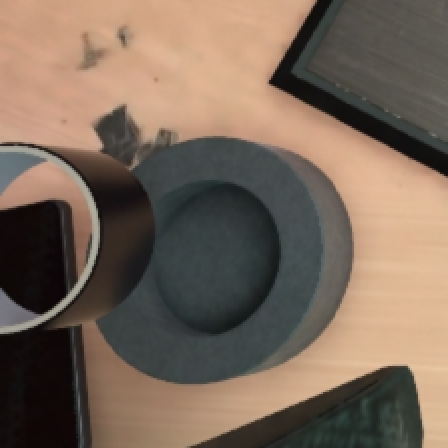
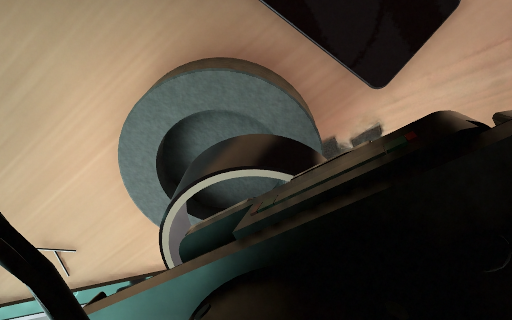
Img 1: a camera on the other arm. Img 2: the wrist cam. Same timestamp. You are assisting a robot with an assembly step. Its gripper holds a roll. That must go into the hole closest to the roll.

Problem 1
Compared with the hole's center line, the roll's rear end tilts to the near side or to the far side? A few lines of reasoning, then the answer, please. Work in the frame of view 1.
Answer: Leading end at (66, 236)
30 mm back along its center line: (4, 238)
If it were straight, that would be at (2, 235)
The difference has a component of 2.6 px to the near side
At about 2.2 px/mm, that's 2.6 / 2.2 = 1.2 mm
Its rear end leans asin(1.2 / 30) = 2° that way, so its leading end points to the far side
Answer: Near side
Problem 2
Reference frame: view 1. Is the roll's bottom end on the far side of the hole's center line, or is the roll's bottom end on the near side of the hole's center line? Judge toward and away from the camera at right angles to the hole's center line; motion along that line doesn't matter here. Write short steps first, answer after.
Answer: View 1: leading end at (66, 236), hole at (203, 257)
View 2: leading end at (261, 211), hole at (221, 171)
Let g be the gap along the axis, d the offset away from view 1's camera, and s the offset downward in view 1
s ≈ -10.6 mm
In view 1 it looks 53.7 mm out along the axis: 0.61 g + 0.79 d + 0.01 s = 53.7
In view 2 it looks 16.0 mm out along the axis: 0.51 g - 0.7 d - 0.5 s = 16.0
Solving: g = 55.6 mm, d = 25.2 mm
Answer: Far side
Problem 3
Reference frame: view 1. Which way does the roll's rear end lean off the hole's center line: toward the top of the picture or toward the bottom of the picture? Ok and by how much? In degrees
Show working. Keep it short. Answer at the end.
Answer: Leading end at (66, 236)
30 mm back along its center line: (4, 238)
If it were straight, that would be at (2, 235)
The difference has a component of 3.5 px toward the bottom of the picture
At about 2.32 px/mm, that's 3.5 / 2.32 = 1.5 mm
Its rear end leans asin(1.5 / 30) = 3° that way, so its leading end points toward the top of the picture
Answer: 3° down
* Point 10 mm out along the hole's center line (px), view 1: (189, 258)
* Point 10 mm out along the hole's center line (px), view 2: (220, 179)
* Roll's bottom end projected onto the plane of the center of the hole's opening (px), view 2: (261, 159)
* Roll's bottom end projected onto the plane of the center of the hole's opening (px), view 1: (160, 238)
